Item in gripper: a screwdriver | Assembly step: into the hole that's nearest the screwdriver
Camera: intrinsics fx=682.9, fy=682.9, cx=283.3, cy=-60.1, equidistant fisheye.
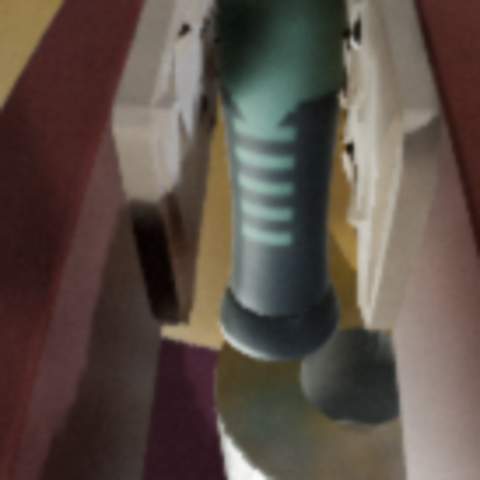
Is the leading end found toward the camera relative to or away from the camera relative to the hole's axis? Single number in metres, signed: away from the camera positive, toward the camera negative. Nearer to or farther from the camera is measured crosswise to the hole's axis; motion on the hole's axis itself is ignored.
0.0006
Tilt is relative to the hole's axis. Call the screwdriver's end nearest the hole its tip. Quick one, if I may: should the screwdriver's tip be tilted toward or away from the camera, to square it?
Away
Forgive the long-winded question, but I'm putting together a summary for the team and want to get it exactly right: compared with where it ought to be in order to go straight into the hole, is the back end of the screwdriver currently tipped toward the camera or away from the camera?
Away
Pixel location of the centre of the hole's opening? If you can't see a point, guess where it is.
(361, 374)
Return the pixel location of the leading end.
(279, 328)
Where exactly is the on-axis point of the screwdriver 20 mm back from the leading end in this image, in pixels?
(280, 206)
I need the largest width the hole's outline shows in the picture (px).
122
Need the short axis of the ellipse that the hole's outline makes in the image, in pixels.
98
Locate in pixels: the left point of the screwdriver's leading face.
(225, 323)
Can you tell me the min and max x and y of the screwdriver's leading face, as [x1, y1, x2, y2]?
[225, 293, 333, 368]
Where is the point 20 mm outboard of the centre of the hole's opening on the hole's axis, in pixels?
(376, 288)
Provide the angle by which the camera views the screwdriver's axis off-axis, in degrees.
43
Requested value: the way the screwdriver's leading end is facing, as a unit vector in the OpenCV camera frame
[-0.01, 0.97, 0.24]
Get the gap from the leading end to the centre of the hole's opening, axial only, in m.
0.0094
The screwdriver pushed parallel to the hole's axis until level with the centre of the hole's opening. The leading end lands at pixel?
(279, 365)
